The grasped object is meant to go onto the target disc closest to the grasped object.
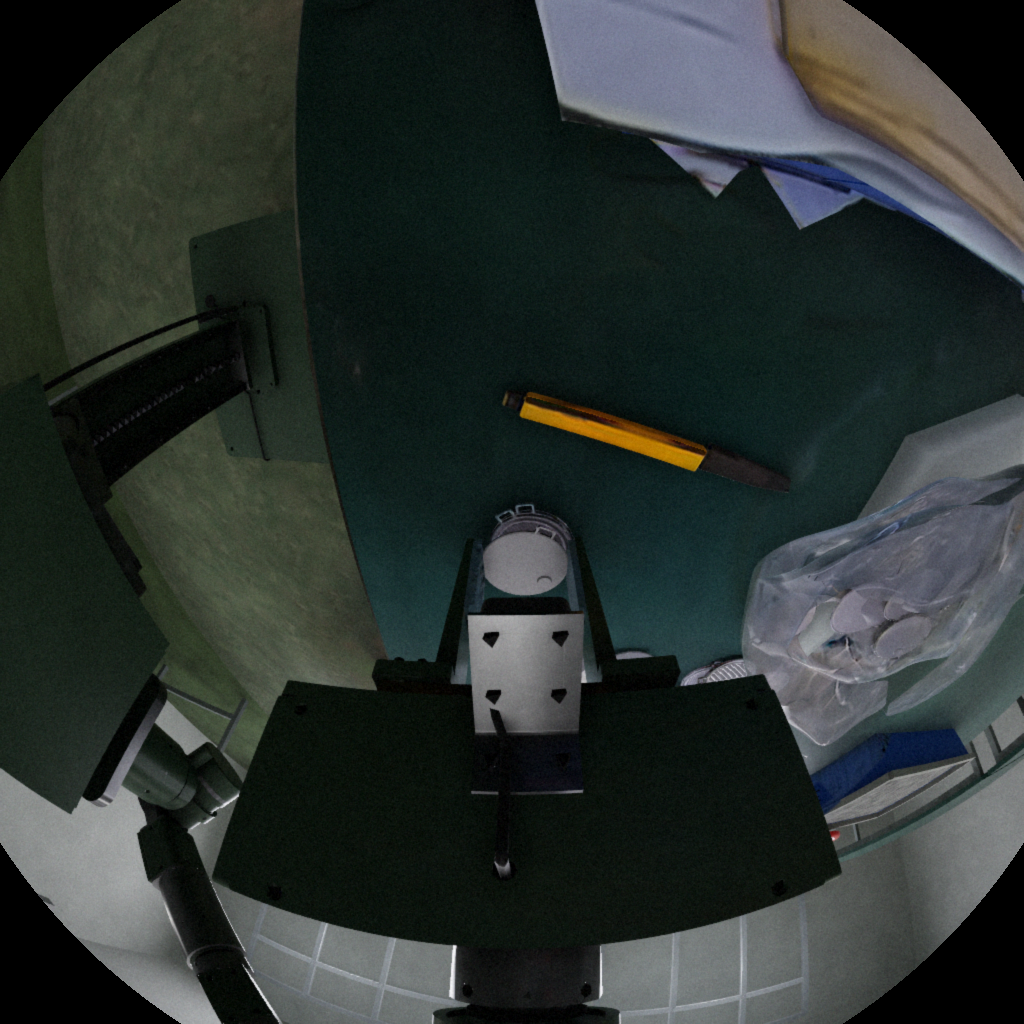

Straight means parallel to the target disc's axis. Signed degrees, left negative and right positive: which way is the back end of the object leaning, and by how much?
+5.0°

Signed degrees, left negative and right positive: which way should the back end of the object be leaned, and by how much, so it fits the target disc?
-5.0°

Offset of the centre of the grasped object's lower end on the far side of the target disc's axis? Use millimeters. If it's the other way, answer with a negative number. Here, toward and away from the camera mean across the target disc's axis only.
0.0
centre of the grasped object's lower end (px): (526, 560)
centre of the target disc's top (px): (528, 545)
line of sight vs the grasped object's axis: 43.0°
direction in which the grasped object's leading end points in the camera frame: [0.04, -0.59, 0.80]
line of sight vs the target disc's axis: 40.0°
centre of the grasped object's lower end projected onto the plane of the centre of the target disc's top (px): (528, 545)
